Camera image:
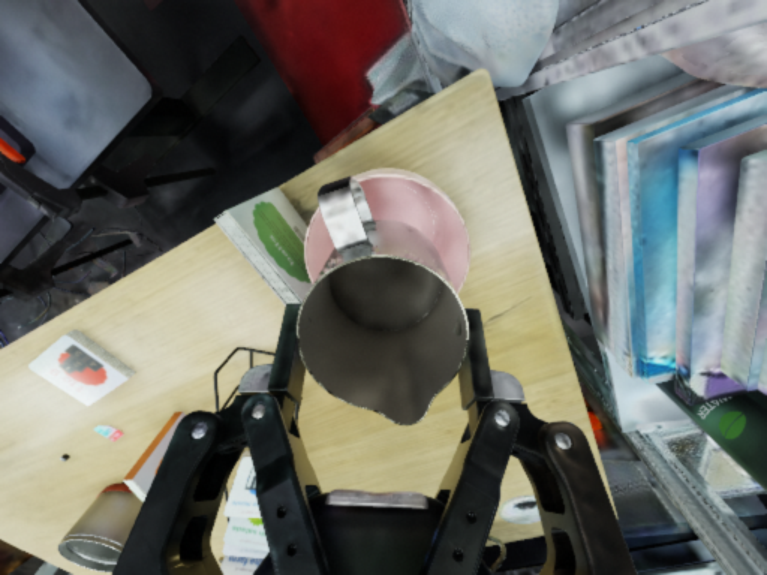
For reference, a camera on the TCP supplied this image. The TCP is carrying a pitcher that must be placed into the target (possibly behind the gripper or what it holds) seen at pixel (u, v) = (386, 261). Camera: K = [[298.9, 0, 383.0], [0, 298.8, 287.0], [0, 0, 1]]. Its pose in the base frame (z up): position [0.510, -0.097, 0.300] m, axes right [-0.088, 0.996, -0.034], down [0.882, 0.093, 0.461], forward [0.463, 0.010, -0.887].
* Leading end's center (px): (385, 279)
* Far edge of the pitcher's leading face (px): (381, 331)
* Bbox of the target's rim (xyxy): [306, 177, 468, 327]
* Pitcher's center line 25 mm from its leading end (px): (384, 291)
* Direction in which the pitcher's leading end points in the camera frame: [0.02, -0.32, 0.95]
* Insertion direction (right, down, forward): [0.03, -0.46, 0.89]
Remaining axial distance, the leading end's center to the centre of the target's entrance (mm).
Hard to tell at this size: roughly 24 to 48 mm. A closer look would help.
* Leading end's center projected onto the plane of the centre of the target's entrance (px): (386, 260)
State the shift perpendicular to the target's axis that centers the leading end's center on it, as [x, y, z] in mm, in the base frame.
[0.7, 0.5, 0.0]
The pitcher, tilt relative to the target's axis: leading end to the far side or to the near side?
Far side
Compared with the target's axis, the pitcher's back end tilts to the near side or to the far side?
Near side
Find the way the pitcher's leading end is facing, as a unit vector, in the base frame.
[0.16, 0.00, -0.99]
